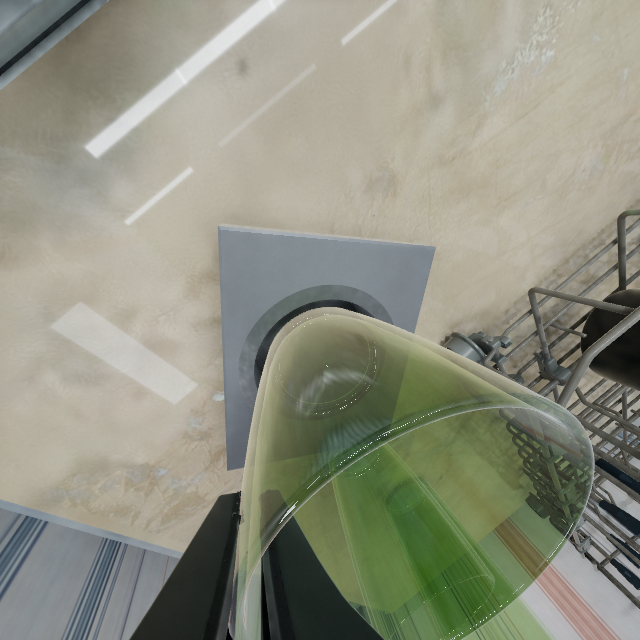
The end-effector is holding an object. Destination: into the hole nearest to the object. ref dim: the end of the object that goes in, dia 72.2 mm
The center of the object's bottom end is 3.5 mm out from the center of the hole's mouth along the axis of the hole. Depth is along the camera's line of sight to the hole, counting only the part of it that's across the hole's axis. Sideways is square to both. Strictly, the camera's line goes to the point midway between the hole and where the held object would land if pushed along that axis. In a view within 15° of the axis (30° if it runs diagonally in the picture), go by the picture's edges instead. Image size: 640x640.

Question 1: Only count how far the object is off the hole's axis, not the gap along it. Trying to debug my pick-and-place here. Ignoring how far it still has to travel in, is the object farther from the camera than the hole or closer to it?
Closer

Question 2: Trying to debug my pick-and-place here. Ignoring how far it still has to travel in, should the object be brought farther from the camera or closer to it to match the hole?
Farther

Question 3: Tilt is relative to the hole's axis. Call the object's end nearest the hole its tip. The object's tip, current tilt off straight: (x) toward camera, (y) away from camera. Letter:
y

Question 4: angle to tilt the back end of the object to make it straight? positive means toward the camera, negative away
-4.2°
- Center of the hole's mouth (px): (324, 365)
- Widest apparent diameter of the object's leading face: 114 px
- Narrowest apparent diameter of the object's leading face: 98 px
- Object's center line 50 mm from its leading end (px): (360, 425)
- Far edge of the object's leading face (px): (347, 399)
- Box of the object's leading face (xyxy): [266, 306, 376, 409]
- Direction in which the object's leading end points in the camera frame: [-0.25, -0.31, 0.92]
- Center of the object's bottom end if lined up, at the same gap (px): (326, 368)
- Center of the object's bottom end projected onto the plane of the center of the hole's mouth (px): (322, 357)
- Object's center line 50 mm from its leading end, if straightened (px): (367, 429)
